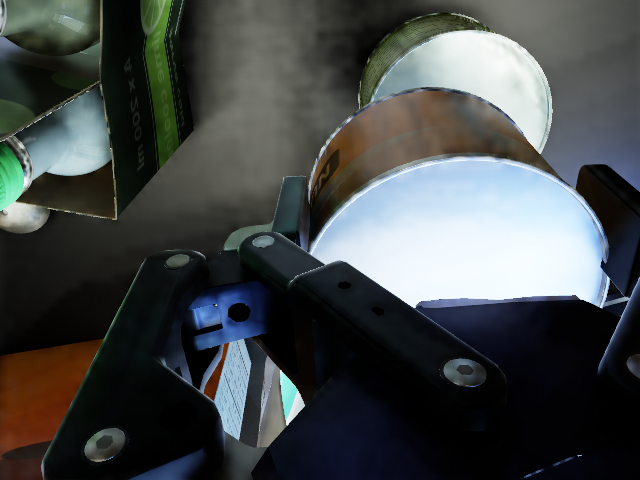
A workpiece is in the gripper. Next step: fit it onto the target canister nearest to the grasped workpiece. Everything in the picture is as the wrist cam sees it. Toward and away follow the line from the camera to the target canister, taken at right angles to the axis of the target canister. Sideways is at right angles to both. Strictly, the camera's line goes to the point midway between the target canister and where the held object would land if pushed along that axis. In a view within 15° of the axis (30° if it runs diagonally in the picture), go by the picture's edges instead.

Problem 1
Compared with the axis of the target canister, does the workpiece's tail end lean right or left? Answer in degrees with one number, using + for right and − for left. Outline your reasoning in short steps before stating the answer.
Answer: Leading end at (420, 199)
50 mm back along its center line: (443, 275)
If it were straight, that would be at (445, 272)
The difference has a component of 2.5 px left
At about 3.4 px/mm, that's 2.5 / 3.4 = 0.7 mm
Its tail end leans asin(0.7 / 50) = 1° that way, so its leading end points right
Answer: -1
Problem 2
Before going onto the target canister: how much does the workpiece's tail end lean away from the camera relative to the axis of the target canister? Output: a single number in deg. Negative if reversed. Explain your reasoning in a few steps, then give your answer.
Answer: Leading end at (420, 199)
50 mm back along its center line: (443, 275)
If it were straight, that would be at (445, 272)
The difference has a component of 2.1 px away from the camera
At about 2.78 px/mm, that's 2.1 / 2.78 = 0.8 mm
Its tail end leans asin(0.8 / 50) = 1° that way, so its leading end points towards the camera
Answer: 1
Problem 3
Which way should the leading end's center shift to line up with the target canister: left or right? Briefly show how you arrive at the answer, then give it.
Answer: Leading end at (420, 199), target canister at (457, 128)
Gap along the axis ≈ 55.9 mm
Pushed straight on, it lands at (402, 148)
Its miss has a component of 57.7 px left
Scale that way ≈ 2.22 px/mm
Offset = 57.7 / 2.22 = 26.0 mm
Answer: Right
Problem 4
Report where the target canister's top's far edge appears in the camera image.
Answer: (491, 201)
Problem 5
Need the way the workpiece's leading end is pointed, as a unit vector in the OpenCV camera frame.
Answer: [0.02, -0.52, 0.86]
